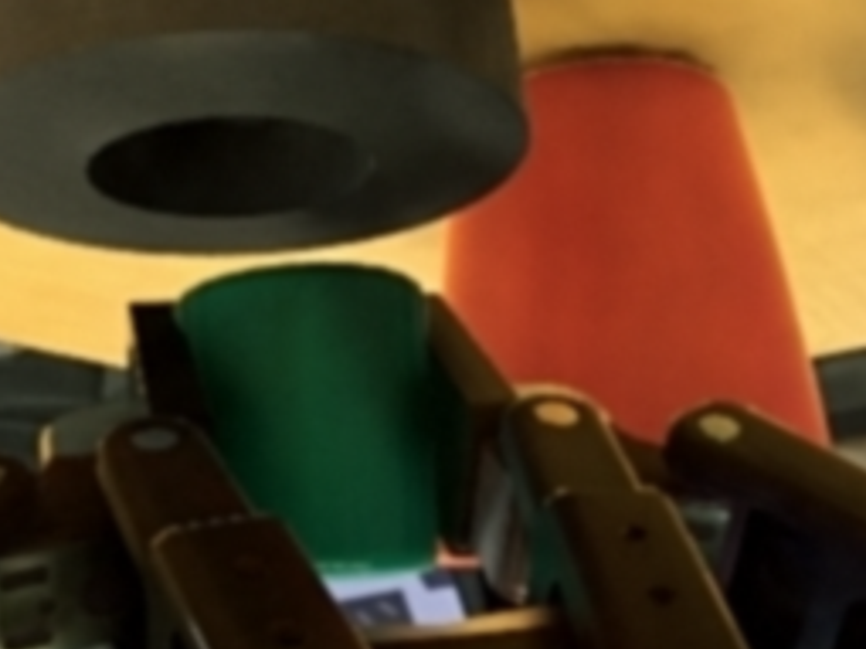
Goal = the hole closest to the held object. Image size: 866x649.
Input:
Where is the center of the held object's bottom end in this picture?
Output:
(298, 295)
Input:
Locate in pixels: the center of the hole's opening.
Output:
(229, 172)
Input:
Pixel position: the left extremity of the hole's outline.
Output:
(86, 178)
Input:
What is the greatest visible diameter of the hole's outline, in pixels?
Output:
290
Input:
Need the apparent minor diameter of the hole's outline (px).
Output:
102
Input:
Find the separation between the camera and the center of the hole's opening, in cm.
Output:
15.5 cm
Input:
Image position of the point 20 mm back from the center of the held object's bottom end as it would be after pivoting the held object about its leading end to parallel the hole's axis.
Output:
(302, 441)
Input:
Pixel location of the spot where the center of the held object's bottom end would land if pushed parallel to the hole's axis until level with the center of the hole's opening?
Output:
(294, 204)
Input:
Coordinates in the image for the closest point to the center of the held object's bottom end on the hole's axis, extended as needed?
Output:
(232, 270)
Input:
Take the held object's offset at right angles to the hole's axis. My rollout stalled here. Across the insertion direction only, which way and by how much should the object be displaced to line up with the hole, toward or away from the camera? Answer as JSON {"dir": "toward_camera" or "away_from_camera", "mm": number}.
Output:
{"dir": "toward_camera", "mm": 13.7}
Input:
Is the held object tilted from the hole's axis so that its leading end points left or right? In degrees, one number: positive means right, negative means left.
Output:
-1
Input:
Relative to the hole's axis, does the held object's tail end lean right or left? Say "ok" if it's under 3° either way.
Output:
ok
